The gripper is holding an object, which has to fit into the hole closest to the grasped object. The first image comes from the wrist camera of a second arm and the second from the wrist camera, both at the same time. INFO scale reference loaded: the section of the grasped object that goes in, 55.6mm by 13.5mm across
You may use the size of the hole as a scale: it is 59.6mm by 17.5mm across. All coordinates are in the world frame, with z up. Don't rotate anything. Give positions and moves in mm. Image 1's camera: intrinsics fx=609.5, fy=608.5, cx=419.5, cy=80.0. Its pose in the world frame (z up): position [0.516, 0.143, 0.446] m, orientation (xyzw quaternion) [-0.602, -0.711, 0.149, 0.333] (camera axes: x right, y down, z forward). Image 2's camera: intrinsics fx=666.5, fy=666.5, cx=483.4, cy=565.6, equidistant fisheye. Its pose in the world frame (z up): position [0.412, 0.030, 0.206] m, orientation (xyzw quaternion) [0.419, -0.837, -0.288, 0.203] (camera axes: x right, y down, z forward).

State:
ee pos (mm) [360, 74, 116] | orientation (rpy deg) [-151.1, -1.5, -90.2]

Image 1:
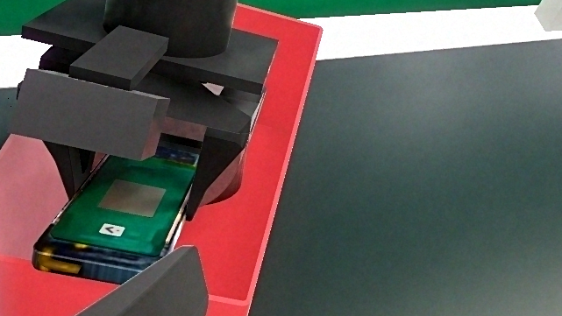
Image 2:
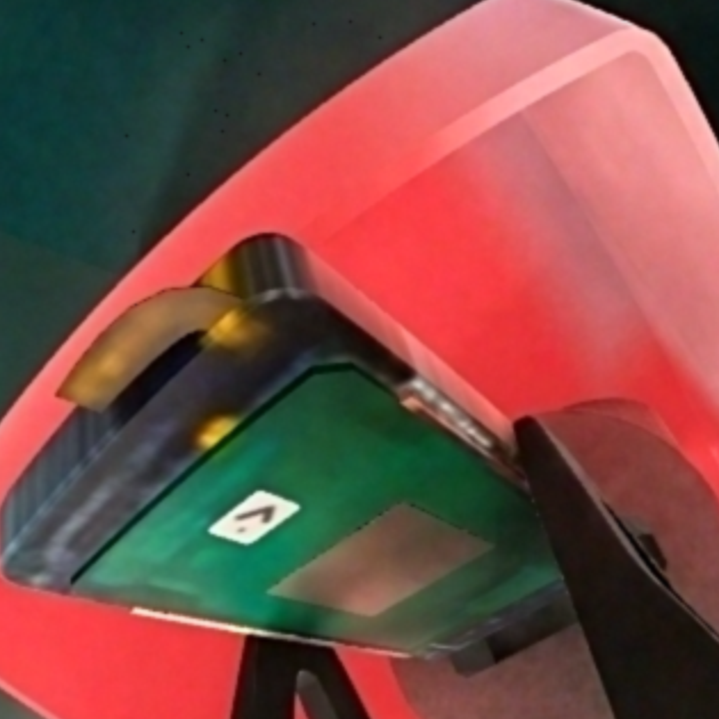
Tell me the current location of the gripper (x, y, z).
[360, 74, 116]
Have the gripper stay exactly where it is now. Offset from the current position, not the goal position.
[0, 0, 0]
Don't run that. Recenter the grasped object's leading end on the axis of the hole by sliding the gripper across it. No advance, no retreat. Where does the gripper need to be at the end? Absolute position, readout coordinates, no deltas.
[359, 72, 118]
